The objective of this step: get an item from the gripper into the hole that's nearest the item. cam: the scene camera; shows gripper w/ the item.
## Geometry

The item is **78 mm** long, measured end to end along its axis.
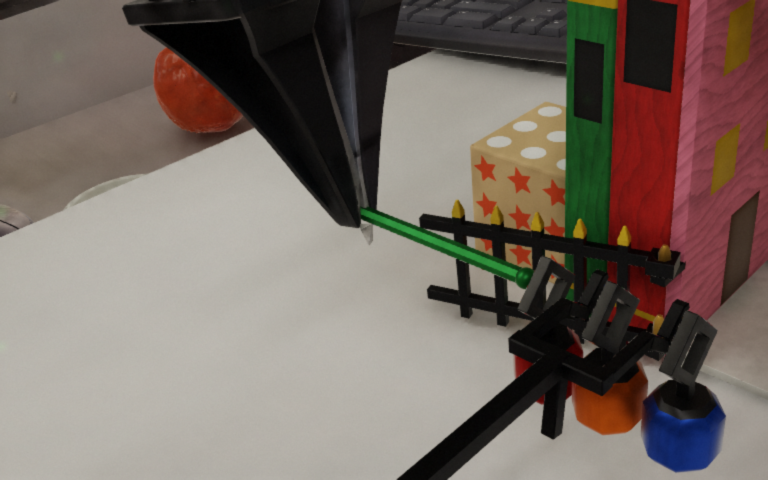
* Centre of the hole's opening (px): [605, 315]
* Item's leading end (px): [535, 282]
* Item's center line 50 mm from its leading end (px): [387, 222]
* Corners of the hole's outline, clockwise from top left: [606, 293], [620, 302], [605, 337], [590, 329]
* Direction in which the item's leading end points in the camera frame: [0.70, 0.30, -0.65]
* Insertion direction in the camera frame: [0.71, 0.30, -0.64]
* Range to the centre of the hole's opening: 21.0 cm
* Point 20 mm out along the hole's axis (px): [532, 286]
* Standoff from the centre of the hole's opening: 21.9 mm
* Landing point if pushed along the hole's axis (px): [614, 314]
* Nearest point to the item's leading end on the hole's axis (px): [525, 283]

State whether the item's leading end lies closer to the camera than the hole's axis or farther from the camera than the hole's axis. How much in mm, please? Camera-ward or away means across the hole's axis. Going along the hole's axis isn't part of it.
Farther, 3.8 mm

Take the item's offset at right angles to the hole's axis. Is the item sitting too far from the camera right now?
Yes

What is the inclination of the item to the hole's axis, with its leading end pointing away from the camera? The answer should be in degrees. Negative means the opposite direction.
0
